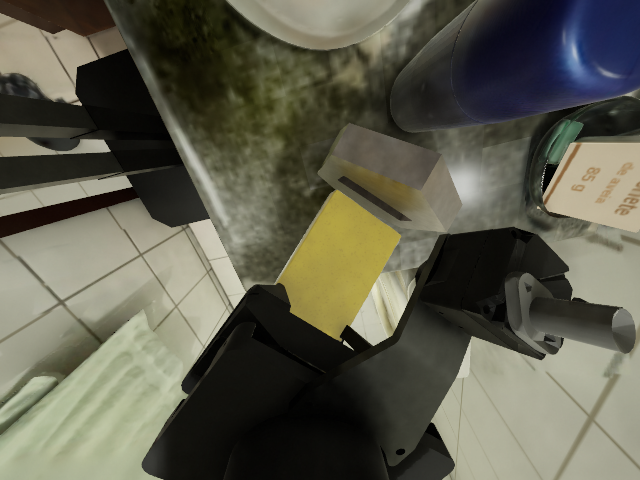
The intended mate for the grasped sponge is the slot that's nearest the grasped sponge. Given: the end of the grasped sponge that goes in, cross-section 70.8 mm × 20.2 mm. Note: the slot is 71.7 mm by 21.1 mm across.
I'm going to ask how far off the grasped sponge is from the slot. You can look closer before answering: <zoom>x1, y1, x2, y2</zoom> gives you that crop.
<zoom>240, 100, 470, 330</zoom>
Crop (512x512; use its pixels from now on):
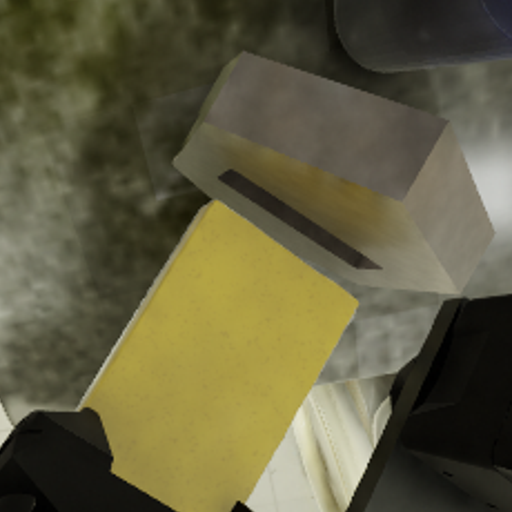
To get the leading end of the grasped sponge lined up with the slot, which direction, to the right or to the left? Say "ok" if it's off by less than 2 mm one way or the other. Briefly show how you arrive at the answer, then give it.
Leading end at [281, 252], slot at [299, 223]
Gap along the axis ≈ 13.4 mm
Pushed straight in, it lands at [298, 222]
Its miss has a component of 1.3 px to the left
Scale that way ≈ 2.6 px/mm
Offset = 1.3 / 2.6 = 0.5 mm
So: ok
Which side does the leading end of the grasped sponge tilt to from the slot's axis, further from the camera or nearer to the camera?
Further
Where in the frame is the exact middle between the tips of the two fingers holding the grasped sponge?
[152, 462]
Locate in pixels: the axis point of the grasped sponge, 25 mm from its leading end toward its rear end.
[248, 307]
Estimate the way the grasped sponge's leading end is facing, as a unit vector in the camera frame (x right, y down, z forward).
[0.52, -0.85, 0.09]
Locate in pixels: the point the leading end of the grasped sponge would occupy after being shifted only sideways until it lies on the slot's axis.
[282, 253]
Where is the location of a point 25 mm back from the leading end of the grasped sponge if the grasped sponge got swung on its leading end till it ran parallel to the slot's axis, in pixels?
[249, 308]
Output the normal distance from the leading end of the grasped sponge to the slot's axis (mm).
0.5 mm
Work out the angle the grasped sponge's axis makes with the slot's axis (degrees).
6°
